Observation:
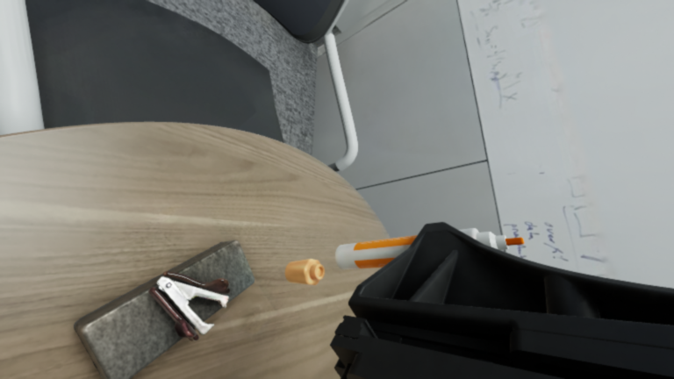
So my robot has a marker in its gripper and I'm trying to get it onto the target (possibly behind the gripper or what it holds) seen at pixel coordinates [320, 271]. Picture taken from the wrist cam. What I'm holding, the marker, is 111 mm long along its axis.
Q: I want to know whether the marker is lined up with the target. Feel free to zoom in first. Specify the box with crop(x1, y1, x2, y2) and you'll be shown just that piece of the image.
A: crop(270, 210, 380, 320)
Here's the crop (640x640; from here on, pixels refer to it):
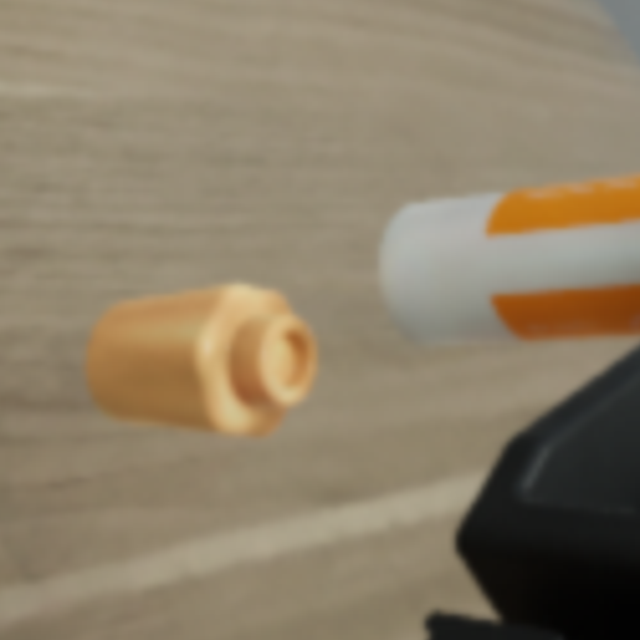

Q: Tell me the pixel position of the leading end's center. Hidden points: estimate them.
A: (421, 274)

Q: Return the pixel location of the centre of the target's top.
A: (291, 360)

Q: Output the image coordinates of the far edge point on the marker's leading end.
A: (464, 274)

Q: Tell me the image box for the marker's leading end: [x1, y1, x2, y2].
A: [376, 203, 464, 346]

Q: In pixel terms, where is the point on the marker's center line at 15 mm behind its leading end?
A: (518, 265)

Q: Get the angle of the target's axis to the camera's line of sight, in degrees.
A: 48.8

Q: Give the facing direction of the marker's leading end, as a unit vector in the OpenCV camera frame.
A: [-0.76, 0.23, 0.61]

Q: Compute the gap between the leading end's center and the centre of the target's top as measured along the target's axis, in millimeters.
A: 12

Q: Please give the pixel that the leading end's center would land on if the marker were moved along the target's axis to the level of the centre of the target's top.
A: (349, 277)

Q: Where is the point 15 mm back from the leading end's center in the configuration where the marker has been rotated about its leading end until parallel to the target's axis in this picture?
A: (522, 269)

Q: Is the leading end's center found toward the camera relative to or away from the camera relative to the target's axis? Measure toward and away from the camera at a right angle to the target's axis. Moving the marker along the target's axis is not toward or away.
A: away
